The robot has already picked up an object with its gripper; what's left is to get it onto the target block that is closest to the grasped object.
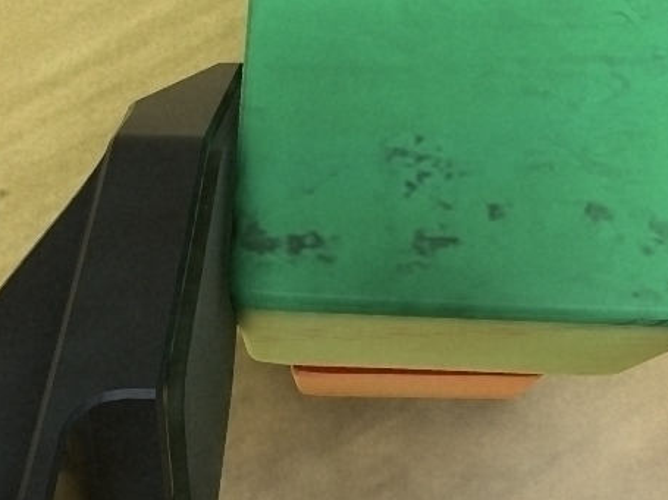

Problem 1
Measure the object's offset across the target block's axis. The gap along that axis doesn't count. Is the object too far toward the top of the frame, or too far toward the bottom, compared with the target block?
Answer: Too far toward the bottom
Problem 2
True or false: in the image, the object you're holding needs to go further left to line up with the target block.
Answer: False
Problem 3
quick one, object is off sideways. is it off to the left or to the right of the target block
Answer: to the left
